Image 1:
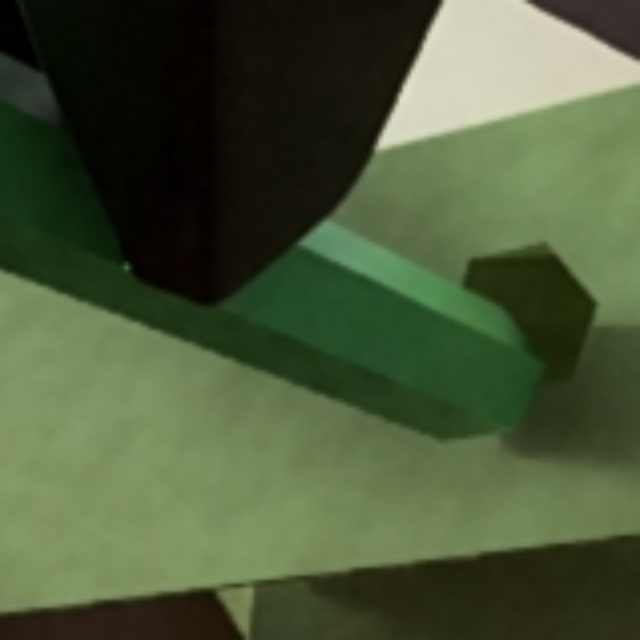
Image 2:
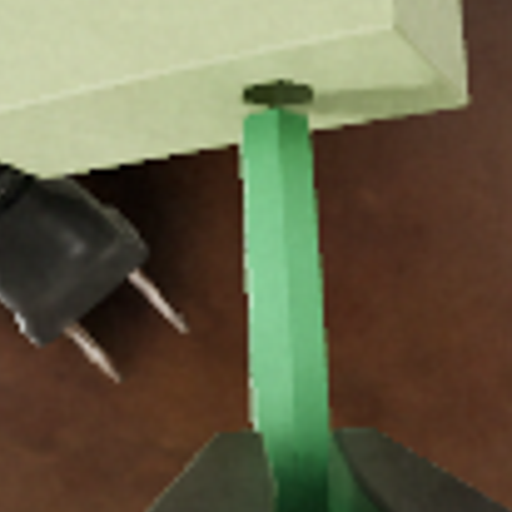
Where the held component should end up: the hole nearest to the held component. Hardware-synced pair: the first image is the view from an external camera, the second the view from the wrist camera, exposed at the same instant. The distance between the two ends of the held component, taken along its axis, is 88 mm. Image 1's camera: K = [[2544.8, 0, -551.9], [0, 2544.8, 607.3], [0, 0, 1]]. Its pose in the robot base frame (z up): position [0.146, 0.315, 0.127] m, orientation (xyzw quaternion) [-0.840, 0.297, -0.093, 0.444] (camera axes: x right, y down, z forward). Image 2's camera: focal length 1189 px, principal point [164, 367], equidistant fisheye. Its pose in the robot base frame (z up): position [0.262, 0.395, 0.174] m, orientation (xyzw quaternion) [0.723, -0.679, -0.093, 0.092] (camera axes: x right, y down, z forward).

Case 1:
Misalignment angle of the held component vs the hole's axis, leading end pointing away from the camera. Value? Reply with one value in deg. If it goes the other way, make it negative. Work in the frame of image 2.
14
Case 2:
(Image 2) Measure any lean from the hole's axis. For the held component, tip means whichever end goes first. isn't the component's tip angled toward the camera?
no
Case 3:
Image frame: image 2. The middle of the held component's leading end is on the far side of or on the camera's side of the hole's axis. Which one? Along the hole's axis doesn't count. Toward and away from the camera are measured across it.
far side
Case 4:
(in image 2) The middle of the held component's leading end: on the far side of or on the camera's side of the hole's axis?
far side
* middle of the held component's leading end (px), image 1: [474, 376]
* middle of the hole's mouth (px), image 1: [520, 318]
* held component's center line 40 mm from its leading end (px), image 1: [121, 218]
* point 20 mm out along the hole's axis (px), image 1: [332, 334]
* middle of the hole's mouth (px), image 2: [278, 94]
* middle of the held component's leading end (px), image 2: [274, 126]
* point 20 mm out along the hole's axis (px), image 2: [284, 284]
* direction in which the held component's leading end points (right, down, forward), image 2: [-0.01, -0.93, 0.36]
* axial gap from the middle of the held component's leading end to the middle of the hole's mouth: 2.4 mm
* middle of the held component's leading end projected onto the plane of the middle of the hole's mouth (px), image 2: [273, 105]
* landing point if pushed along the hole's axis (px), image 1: [495, 374]
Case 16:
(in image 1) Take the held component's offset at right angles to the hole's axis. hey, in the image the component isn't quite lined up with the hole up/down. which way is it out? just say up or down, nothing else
down
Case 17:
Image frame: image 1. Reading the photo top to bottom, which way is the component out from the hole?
Toward the bottom
